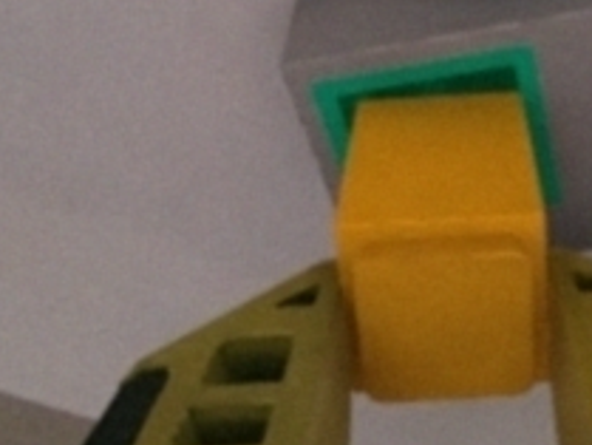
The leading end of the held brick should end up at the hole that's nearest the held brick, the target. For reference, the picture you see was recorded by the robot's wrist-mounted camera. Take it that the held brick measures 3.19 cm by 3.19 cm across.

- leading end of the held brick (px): (443, 167)
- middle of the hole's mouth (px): (442, 146)
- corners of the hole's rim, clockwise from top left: (335, 96), (514, 64), (540, 193), (378, 220)
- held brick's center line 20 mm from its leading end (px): (444, 231)
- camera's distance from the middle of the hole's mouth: 16.8 cm
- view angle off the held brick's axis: 33 degrees
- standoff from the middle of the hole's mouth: 3.7 mm
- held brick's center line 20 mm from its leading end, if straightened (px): (446, 249)
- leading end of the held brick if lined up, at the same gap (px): (442, 160)
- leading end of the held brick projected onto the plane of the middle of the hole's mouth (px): (443, 153)

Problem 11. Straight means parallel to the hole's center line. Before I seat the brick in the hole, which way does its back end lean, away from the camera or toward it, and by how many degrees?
Toward the camera, by 12 degrees.

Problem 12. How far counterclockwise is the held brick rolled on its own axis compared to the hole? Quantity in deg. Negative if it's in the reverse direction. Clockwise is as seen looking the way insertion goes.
-8

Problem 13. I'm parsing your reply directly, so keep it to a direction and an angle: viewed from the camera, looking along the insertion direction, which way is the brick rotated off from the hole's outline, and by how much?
clockwise 8°

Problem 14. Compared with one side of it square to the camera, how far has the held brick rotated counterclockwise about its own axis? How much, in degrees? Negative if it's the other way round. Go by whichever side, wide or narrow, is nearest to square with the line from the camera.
+3

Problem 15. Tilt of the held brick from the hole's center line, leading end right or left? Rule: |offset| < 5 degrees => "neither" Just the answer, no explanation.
neither

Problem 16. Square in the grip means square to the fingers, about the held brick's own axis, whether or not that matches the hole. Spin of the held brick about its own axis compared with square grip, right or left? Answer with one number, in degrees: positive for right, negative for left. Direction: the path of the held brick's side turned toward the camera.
-1

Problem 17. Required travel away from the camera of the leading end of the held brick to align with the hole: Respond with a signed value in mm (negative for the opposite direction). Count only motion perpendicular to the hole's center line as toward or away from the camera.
-1.9
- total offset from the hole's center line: 1.9 mm
